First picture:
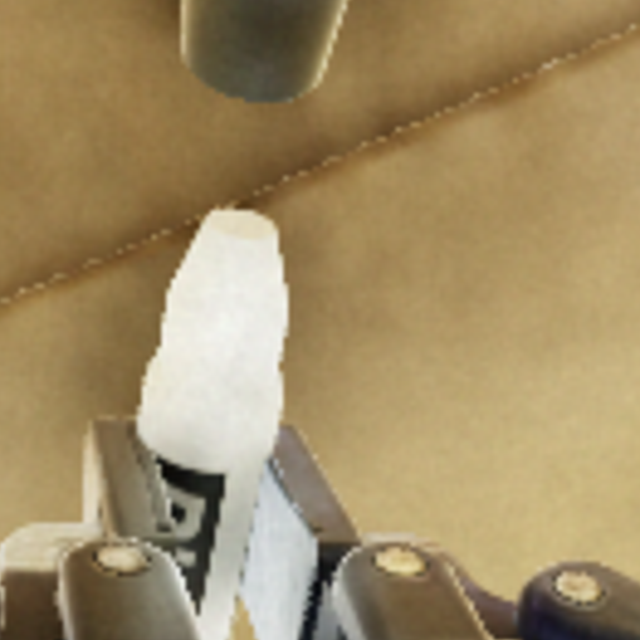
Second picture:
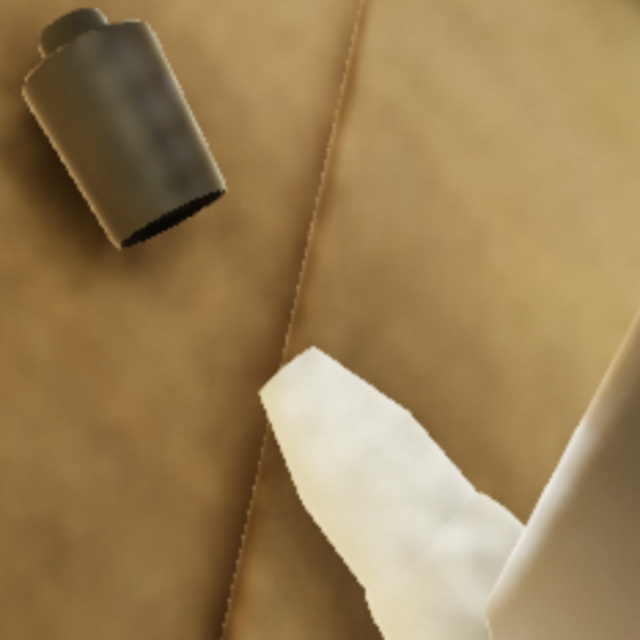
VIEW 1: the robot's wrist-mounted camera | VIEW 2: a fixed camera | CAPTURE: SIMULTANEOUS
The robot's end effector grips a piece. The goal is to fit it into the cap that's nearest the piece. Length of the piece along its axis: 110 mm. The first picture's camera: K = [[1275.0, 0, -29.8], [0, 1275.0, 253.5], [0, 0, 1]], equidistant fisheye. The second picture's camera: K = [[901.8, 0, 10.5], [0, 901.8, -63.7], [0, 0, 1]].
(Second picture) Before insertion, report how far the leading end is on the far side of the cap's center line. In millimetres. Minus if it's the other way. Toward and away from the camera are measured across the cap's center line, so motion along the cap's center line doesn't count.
-1.0
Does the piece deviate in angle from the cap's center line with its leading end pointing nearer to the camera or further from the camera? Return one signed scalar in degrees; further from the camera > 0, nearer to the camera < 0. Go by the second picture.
11.3
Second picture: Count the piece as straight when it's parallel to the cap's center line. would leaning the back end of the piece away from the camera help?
yes
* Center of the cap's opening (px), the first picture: (251, 60)
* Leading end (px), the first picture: (240, 223)
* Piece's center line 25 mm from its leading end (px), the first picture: (210, 408)
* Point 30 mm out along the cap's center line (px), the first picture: (210, 270)
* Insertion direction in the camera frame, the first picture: [0.03, -0.75, -0.66]
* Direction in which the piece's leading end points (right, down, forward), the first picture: [0.05, -0.90, -0.44]
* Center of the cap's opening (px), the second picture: (171, 217)
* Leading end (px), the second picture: (287, 371)
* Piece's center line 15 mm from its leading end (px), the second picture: (393, 505)
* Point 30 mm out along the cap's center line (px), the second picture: (312, 479)
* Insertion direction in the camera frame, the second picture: [-0.42, -0.79, 0.44]
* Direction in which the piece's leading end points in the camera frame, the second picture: [-0.52, -0.60, 0.60]
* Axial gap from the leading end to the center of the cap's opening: 20.0 mm
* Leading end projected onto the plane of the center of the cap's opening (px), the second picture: (194, 203)
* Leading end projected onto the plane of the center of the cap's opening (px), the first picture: (270, 77)
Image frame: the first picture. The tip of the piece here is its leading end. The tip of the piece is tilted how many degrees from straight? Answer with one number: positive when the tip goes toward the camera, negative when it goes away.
-14.9°
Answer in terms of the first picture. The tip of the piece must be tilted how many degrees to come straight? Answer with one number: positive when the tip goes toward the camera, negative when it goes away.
+14.9°
